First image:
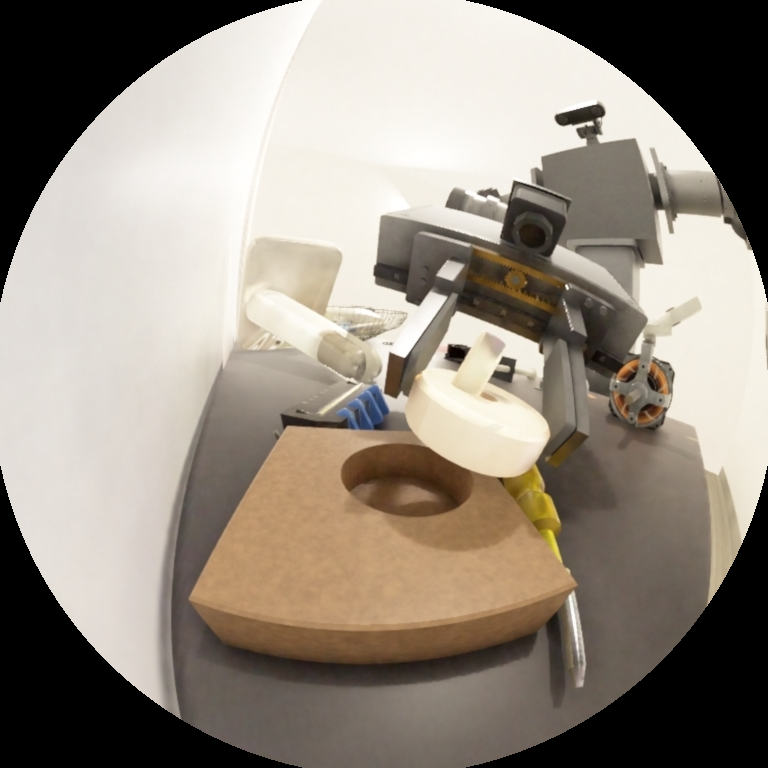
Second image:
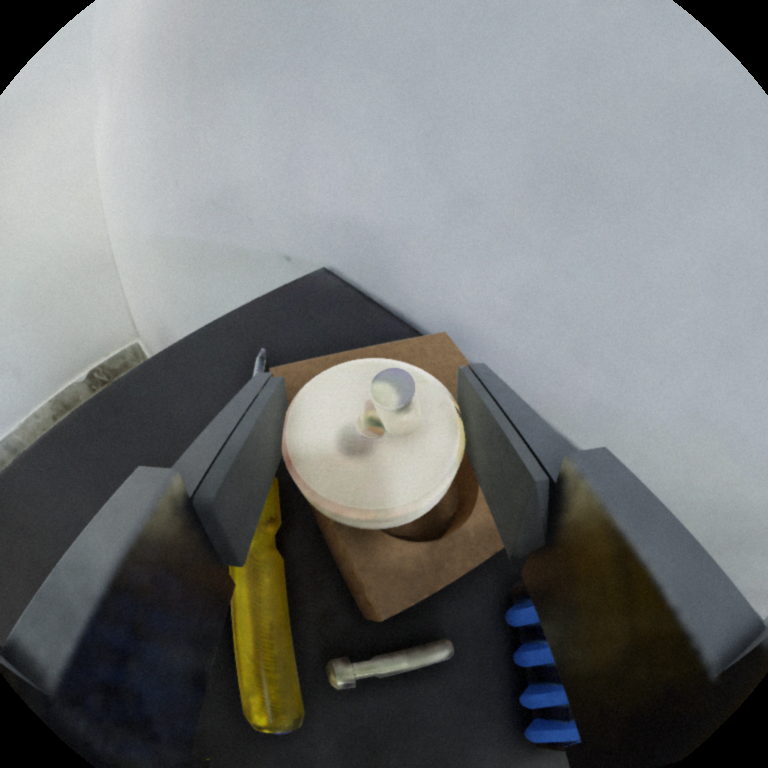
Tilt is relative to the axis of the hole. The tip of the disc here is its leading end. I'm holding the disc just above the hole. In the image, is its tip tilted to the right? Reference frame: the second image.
Yes
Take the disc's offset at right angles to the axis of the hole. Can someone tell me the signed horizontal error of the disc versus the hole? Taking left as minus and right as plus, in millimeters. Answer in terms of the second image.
-16.6 mm
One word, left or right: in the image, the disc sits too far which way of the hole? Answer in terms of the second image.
left
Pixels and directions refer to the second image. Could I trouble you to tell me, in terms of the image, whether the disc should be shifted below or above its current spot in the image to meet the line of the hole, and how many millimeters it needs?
Above, 2.0 mm
